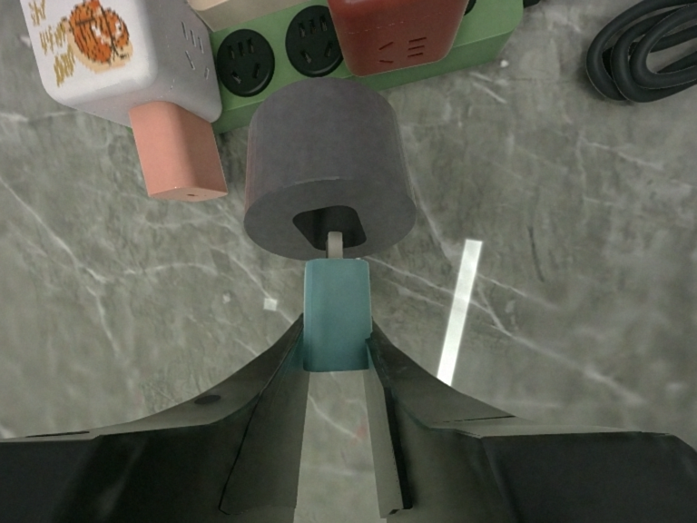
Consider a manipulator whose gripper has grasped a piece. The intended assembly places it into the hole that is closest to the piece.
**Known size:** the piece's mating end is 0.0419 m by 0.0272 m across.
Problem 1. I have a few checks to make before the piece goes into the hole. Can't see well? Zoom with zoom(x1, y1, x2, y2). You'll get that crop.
zoom(240, 170, 470, 400)
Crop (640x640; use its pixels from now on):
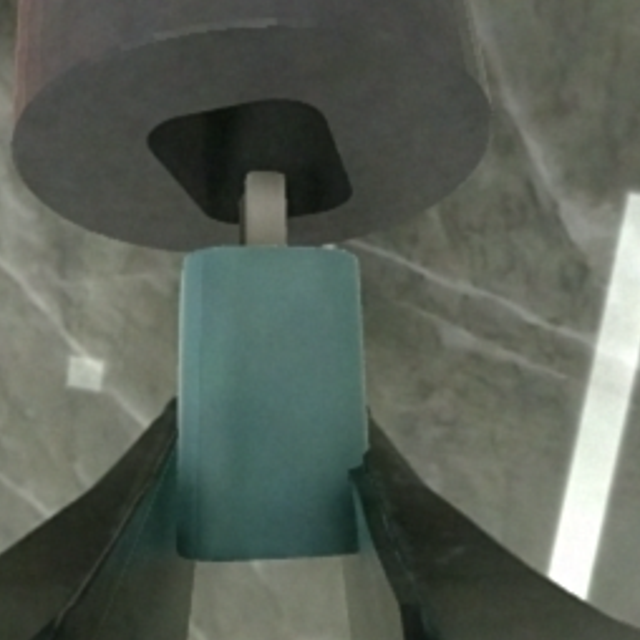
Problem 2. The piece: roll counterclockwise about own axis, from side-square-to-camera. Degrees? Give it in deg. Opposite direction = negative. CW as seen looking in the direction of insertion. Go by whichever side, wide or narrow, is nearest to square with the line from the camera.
-6.9
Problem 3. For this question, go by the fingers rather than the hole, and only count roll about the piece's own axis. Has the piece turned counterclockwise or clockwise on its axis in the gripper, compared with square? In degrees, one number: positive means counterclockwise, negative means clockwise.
-8.4
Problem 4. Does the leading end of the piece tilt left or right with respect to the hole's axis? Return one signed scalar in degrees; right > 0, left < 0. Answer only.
3.3
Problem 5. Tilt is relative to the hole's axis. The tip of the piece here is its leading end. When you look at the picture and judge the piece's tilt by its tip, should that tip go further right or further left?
The tip should go further left.
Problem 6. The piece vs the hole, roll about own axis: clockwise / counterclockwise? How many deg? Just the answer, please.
clockwise, 21.8°
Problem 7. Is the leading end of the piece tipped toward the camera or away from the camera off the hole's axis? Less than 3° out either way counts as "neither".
toward
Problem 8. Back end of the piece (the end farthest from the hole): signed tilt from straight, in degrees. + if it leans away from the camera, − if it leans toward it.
7.9°
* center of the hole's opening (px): (258,171)
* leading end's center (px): (260,184)
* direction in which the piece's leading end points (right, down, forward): [-0.02, -0.97, 0.23]
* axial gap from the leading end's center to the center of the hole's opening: 2.7 mm
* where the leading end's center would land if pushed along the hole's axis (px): (259,170)
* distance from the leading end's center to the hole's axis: 0.2 mm
